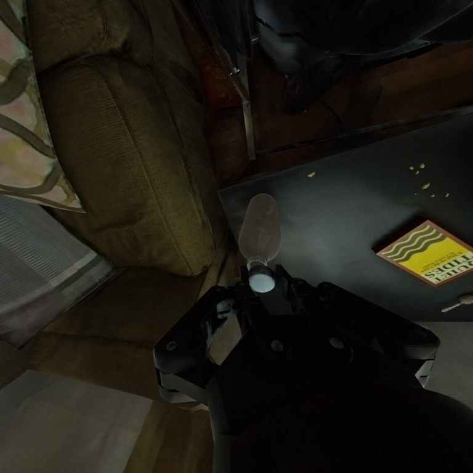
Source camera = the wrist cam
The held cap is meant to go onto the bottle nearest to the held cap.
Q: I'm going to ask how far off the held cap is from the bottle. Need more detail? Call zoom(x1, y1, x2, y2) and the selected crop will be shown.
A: zoom(210, 220, 310, 320)
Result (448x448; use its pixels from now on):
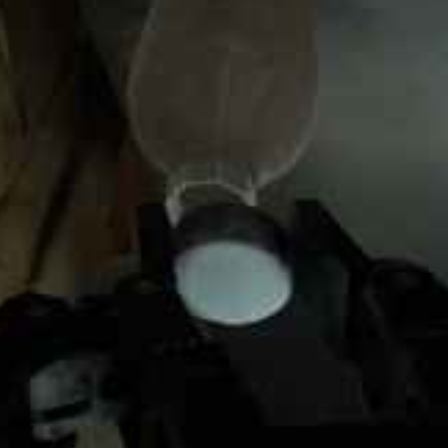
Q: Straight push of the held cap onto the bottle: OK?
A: Not yet. Swing the held cap's tail end 3 degrees away from the viewer, pivoting on its leading end. Shift the held cap 0.0054 m to the left. Then push it straight on.
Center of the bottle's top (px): (210, 212)
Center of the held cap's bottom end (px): (229, 245)
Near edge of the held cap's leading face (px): (232, 200)
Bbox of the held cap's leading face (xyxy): [170, 200, 290, 286]
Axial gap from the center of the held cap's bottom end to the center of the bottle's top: 0.0116 m
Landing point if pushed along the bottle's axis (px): (230, 212)
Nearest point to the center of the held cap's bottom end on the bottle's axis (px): (207, 244)
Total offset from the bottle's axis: 0.0054 m
